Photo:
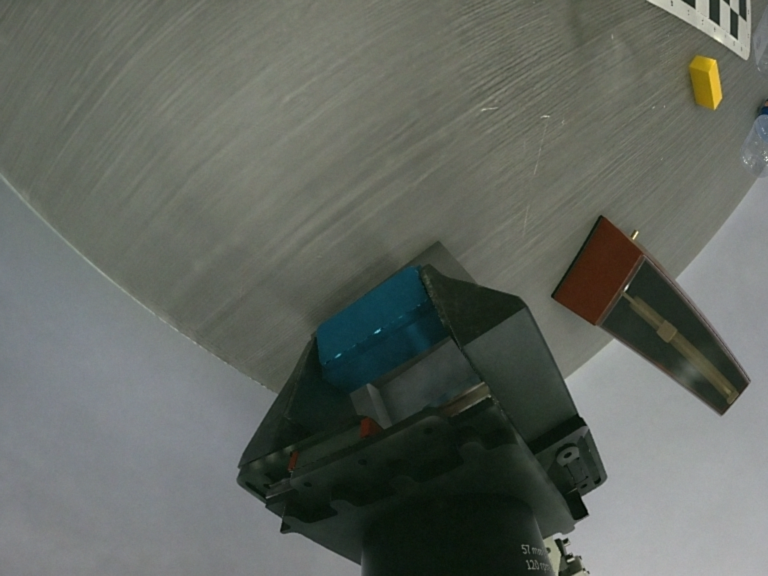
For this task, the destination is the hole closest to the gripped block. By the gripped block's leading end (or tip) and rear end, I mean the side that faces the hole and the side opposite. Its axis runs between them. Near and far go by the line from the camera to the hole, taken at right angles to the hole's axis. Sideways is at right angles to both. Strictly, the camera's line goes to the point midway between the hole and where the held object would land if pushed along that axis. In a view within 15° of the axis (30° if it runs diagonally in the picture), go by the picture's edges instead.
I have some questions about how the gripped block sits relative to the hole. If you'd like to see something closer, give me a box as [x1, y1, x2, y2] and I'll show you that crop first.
[270, 240, 530, 500]
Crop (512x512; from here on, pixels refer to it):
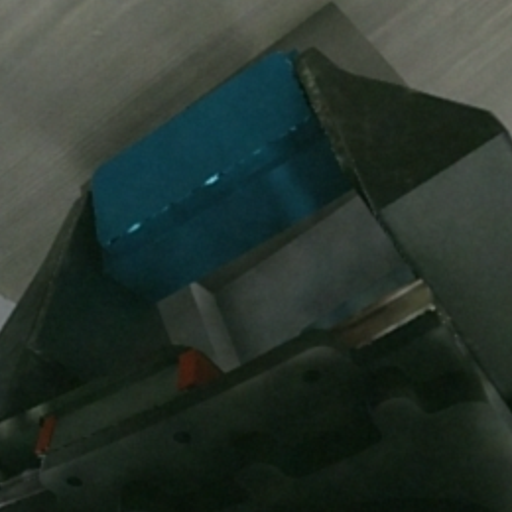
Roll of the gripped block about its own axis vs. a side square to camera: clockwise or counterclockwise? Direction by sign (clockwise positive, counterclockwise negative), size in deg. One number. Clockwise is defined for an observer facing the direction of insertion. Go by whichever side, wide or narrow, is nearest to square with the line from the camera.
21
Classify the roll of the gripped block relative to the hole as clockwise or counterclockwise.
Clockwise
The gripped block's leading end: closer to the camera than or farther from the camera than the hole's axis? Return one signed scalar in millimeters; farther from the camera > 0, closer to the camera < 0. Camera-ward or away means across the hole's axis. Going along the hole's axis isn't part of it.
13.2
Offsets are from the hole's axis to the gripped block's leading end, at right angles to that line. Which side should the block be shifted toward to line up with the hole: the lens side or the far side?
the lens side
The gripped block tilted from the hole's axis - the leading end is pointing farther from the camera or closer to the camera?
Closer
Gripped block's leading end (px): (243, 198)
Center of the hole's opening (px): (306, 257)
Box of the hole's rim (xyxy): [186, 140, 447, 377]
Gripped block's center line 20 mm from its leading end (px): (199, 156)
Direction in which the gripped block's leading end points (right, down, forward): [0.54, 0.60, 0.60]
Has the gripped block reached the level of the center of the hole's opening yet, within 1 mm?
No
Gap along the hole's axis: 19.0 mm
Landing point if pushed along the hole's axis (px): (278, 231)
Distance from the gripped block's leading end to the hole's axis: 13.2 mm
